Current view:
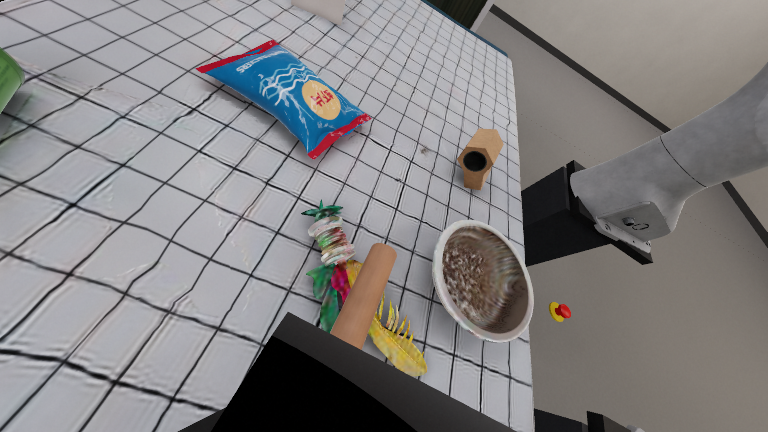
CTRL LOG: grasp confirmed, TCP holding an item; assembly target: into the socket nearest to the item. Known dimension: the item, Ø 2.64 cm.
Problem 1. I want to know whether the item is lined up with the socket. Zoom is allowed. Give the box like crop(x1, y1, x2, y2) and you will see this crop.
crop(280, 60, 600, 380)
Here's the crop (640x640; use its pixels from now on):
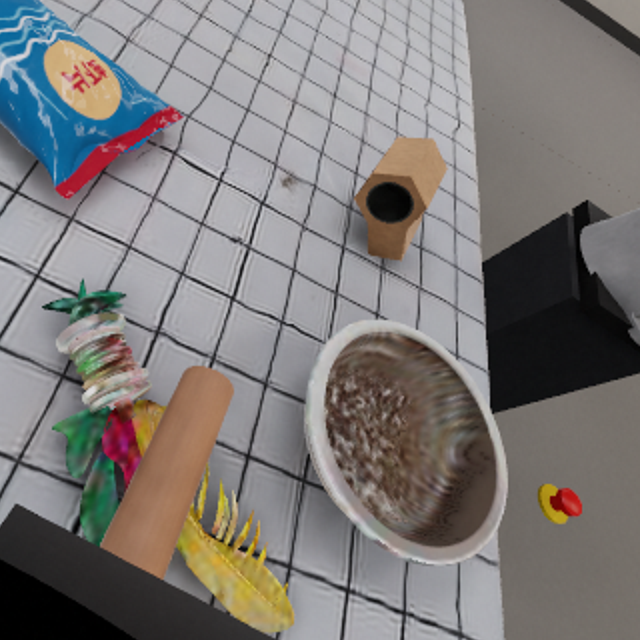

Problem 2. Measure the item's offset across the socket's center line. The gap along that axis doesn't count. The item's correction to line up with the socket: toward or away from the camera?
Away

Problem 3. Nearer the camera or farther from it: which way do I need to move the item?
Farther from it.

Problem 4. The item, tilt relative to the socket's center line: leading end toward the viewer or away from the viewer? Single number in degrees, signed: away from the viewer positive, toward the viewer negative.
4

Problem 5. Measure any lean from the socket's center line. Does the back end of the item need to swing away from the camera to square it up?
Yes

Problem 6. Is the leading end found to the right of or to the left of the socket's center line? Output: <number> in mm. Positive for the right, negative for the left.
-30.1

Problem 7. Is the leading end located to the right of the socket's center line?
No
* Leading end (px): [208, 382]
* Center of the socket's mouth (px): [389, 203]
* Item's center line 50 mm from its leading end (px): [167, 477]
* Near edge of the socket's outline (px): [400, 187]
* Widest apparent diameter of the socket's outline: 43 px
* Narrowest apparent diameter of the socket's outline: 37 px
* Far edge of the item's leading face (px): [202, 394]
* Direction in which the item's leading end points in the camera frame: [0.34, -0.69, 0.63]

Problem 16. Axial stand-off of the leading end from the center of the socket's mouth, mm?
Can't tell exactly from this far: probably 208 to 247 mm. A closer look would help.
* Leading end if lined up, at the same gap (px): [255, 425]
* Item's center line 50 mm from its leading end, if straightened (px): [146, 468]
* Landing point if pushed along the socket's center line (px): [359, 173]
